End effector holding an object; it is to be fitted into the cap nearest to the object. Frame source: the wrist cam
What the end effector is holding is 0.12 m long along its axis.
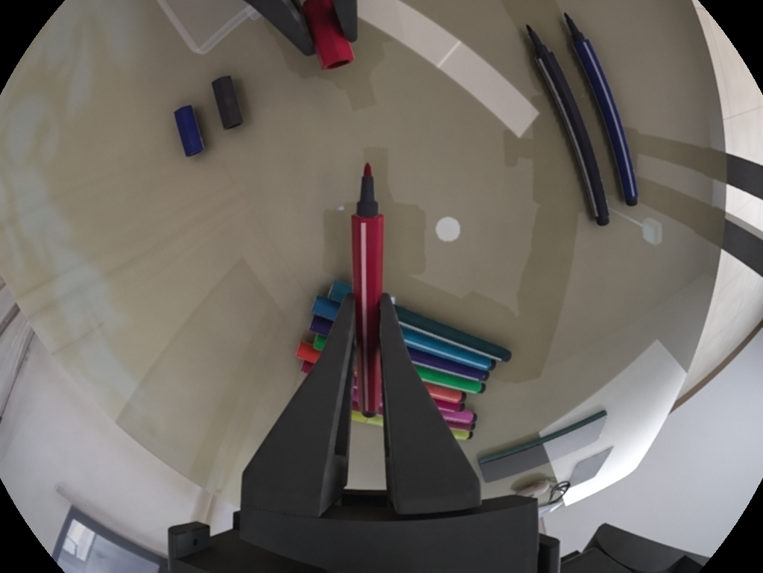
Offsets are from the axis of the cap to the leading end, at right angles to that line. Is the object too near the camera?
Yes

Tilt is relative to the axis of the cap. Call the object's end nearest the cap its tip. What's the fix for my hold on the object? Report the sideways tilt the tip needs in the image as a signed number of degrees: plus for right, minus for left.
-17°

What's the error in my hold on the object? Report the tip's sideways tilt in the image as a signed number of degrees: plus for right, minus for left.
17°

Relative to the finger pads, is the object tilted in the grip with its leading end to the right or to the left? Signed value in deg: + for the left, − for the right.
0

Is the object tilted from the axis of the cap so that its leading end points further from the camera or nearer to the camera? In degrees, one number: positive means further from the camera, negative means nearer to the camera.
2
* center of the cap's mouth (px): (337, 64)
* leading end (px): (367, 162)
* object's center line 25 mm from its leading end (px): (367, 235)
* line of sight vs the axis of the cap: 76 degrees
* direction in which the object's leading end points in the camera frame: [0.02, -0.88, -0.48]
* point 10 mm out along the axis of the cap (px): (346, 90)
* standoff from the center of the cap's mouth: 0.0353 m
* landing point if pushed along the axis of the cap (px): (335, 59)
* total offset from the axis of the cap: 0.0070 m
